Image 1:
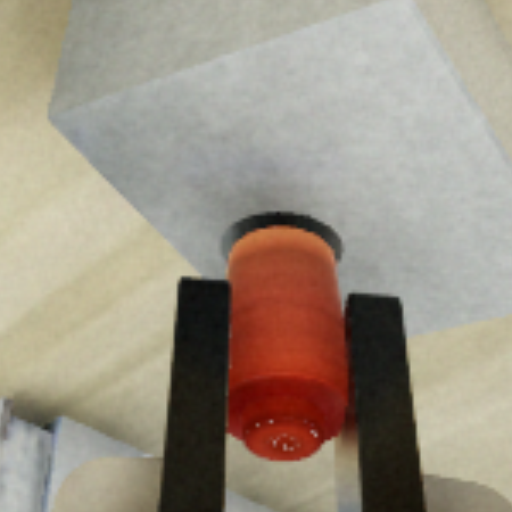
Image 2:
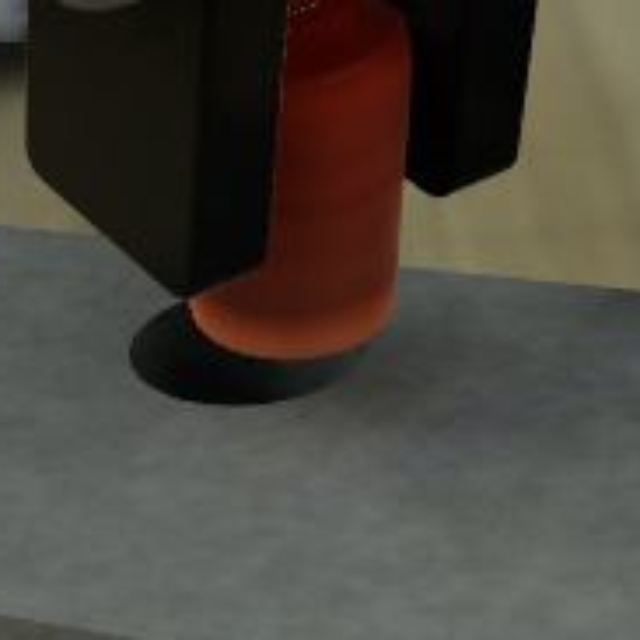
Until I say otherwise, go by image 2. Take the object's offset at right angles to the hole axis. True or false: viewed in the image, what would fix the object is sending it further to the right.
False
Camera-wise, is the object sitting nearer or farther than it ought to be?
nearer
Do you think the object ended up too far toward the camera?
Yes
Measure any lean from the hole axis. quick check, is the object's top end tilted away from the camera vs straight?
no
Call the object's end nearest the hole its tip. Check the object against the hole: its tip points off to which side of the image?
Left
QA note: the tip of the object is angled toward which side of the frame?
Left
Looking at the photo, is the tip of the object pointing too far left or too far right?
It's pointing too far left.
